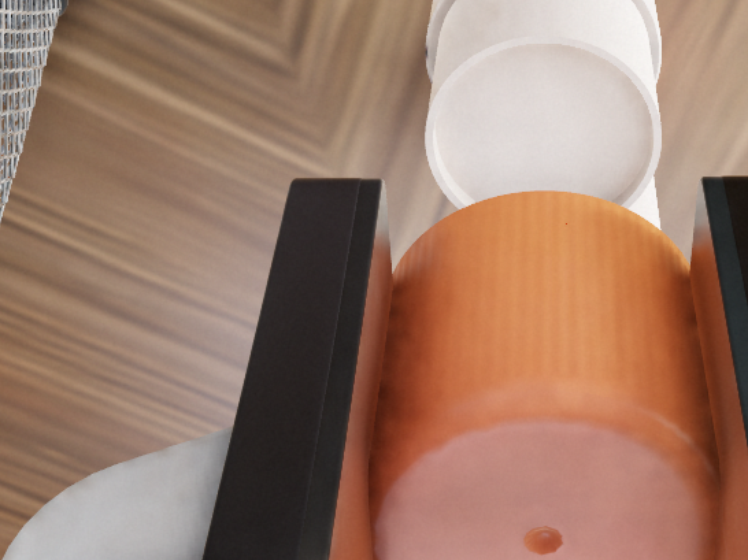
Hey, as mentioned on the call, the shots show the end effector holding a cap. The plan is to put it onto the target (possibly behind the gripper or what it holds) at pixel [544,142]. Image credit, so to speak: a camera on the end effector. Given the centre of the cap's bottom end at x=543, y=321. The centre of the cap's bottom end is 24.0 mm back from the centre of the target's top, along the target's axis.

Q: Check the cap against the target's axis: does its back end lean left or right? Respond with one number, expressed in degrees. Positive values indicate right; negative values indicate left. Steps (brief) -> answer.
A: Leading end at x=543, y=321
20 mm back along its center line: x=543, y=495
If it were straight, that would be at x=542, y=493
The difference has a component of 1.0 px right
At about 13.58 px/mm, that's 1.0 / 13.58 = 0.1 mm
Its back end leans asin(0.1 / 20) = 0° that way
Answer: 0
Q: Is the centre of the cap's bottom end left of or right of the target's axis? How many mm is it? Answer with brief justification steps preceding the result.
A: Leading end at x=543, y=321, target at x=544, y=142
Gap along the axis ≈ 24.0 mm
Pushed straight on, it lands at x=544, y=174
Its miss has a component of 0.3 px right
Scale that way ≈ 9.83 px/mm
Offset = 0.3 / 9.83 = 0.0 mm
Answer: 0.0 mm
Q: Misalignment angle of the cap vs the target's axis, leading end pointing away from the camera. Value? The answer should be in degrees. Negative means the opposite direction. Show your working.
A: If it were straight, the cap would be seen about 39° from end-on
It's seen about 39° from end-on
Its back end leans 39 - 39 = 0°
Answer: 0
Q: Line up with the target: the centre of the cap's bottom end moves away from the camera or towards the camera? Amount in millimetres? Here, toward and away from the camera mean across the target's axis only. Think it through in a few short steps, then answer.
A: Leading end at x=543, y=321, target at x=544, y=142
Gap along the axis ≈ 24.0 mm
Pushed straight on, it lands at x=544, y=174
Its miss has a component of 31.6 px away from the camera
Scale that way ≈ 8.36 px/mm
Offset = 31.6 / 8.36 = 3.8 mm
Answer: Towards, 3.8 mm
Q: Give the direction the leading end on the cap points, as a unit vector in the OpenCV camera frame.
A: [-0.05, -0.49, 0.87]
